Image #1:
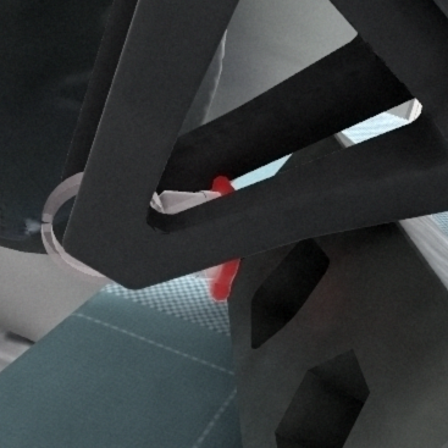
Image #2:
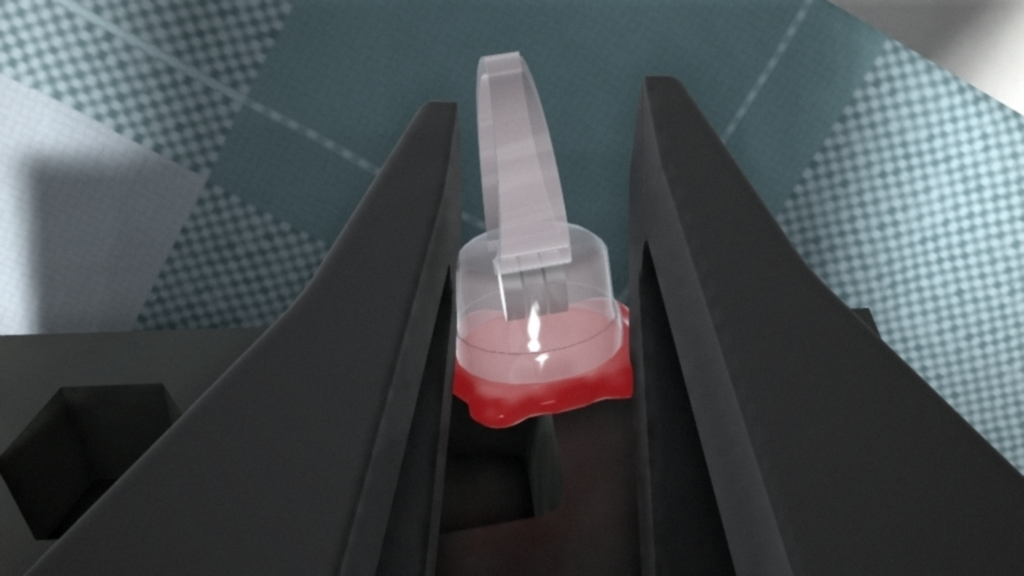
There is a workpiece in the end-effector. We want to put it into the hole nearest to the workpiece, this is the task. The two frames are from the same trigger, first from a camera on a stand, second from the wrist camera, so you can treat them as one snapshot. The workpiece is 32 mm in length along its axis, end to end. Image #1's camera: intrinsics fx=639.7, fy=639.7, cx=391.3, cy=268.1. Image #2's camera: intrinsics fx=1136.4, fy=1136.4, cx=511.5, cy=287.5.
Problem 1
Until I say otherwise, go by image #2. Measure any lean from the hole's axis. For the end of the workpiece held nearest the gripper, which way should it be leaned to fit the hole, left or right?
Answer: right
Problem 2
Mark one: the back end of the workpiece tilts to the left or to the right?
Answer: left
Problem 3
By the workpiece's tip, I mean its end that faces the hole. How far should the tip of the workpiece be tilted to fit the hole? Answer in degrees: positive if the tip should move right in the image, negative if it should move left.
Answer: -15°
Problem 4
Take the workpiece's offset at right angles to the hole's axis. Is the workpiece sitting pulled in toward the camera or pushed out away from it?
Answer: Pushed out away from the camera, 2 mm.
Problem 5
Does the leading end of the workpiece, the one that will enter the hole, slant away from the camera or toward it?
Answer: toward
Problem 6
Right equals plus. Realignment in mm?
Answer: -8 mm
